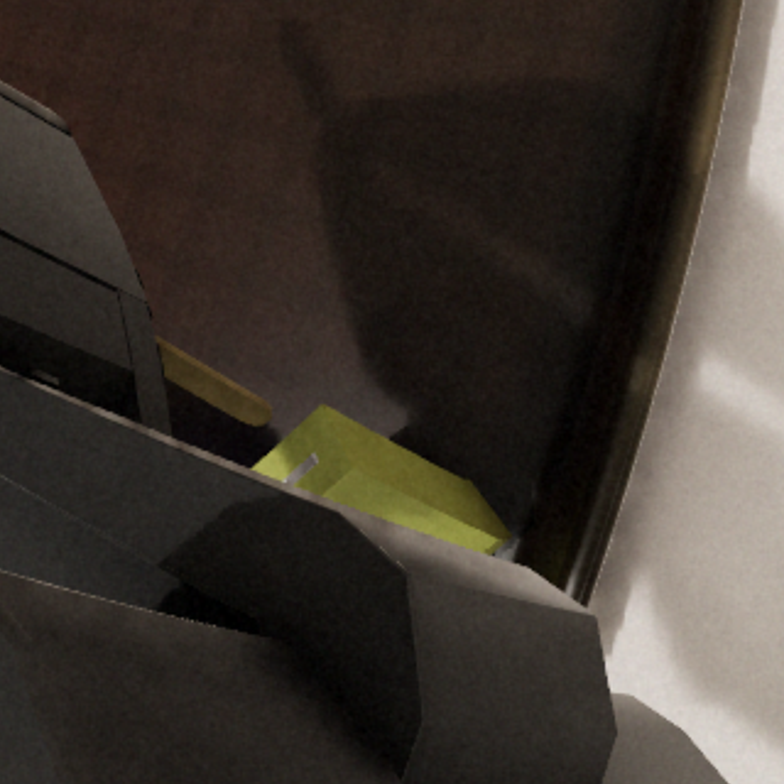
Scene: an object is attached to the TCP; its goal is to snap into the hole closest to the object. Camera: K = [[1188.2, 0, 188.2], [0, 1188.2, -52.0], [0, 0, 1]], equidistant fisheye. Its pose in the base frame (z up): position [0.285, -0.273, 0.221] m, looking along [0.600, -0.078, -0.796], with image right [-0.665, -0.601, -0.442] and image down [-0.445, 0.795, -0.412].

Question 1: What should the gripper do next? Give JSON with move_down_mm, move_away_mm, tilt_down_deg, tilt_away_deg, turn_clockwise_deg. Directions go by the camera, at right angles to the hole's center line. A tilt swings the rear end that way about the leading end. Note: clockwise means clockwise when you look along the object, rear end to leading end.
{"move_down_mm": 5.3, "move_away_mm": 0.6, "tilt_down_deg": 2, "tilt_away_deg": -10, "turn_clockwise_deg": -19}
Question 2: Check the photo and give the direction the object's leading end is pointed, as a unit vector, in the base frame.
[-0.65, -0.02, -0.76]
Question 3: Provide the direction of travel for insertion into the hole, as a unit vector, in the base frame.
[-0.50, 0.00, -0.86]
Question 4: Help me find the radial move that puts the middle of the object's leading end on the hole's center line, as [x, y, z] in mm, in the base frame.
[-0.7, 5.3, 0.4]
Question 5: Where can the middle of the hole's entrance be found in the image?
(300, 471)
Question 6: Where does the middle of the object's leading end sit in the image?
(267, 419)
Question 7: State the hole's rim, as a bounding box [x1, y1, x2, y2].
[285, 454, 316, 487]
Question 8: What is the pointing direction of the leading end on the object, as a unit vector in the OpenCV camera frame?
[0.78, 0.59, 0.21]
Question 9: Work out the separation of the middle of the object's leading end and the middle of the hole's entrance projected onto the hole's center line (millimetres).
12.4
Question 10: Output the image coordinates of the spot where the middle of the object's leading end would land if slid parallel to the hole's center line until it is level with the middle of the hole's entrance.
(317, 445)
